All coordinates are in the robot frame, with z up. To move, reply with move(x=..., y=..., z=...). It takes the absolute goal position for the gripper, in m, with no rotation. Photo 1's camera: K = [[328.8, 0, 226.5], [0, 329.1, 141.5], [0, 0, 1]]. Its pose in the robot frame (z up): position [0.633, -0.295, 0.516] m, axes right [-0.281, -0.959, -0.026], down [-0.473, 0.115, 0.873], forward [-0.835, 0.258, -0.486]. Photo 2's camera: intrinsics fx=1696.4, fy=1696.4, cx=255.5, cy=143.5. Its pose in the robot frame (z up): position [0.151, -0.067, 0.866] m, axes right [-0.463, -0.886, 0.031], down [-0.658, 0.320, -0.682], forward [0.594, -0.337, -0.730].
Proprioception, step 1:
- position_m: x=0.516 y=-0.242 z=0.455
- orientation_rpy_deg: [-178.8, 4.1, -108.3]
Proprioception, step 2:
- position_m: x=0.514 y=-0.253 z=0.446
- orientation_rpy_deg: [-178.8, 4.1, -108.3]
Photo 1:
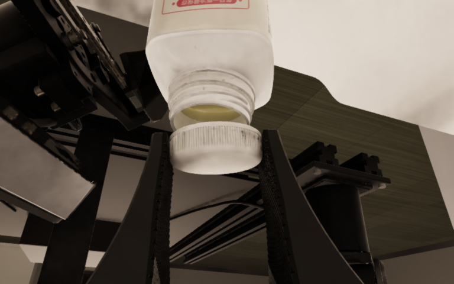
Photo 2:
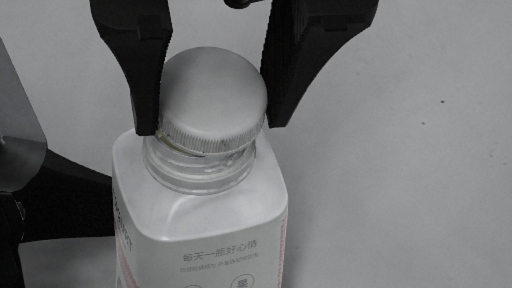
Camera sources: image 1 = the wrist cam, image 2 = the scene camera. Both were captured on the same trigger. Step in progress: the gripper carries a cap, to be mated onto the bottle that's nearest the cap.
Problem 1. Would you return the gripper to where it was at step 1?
move(x=0.516, y=-0.242, z=0.455)

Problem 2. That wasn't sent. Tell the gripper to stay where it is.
move(x=0.514, y=-0.253, z=0.446)

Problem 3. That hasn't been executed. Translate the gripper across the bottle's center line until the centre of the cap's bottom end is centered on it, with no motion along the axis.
move(x=0.516, y=-0.251, z=0.446)
